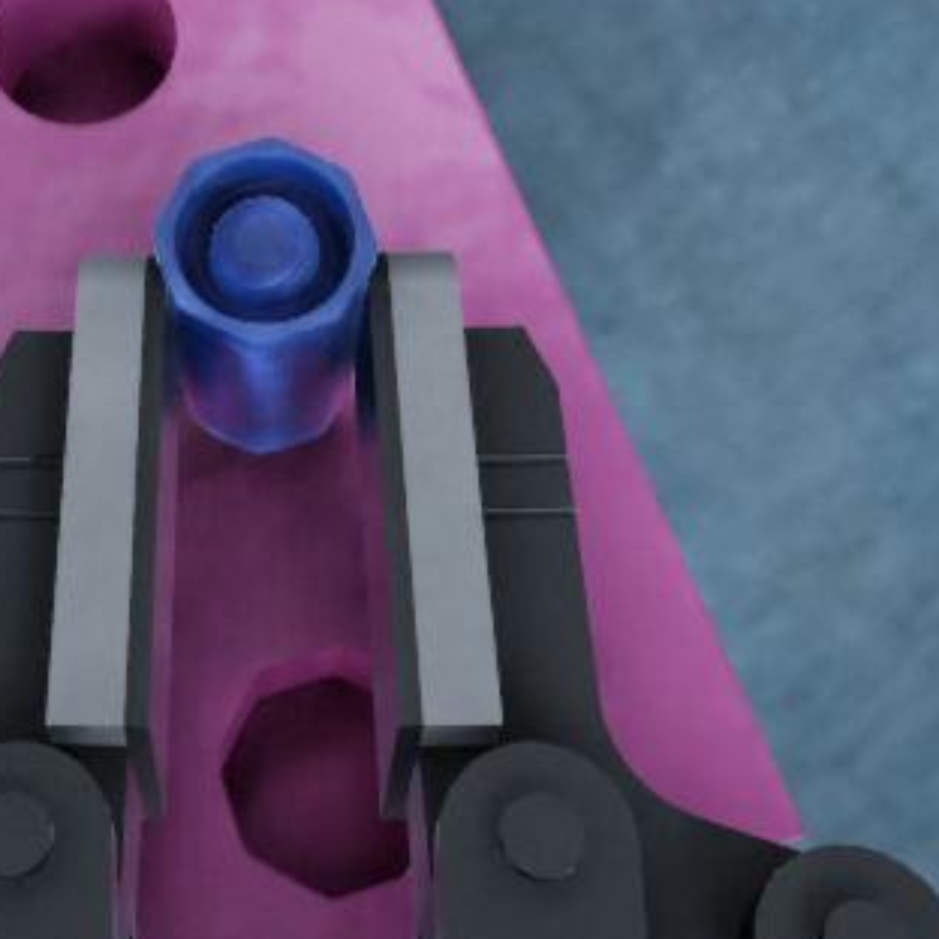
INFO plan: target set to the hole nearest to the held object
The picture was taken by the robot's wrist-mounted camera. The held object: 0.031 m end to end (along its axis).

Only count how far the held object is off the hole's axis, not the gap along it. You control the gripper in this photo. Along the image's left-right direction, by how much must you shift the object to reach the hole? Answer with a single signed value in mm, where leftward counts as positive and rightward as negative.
+6.1 mm

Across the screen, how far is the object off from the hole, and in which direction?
6.1 mm to the right

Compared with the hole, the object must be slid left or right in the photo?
Left

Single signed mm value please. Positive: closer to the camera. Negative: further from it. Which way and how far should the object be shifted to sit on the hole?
-2.9

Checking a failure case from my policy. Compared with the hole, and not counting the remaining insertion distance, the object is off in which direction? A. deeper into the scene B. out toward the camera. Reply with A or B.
B

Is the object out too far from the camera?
No
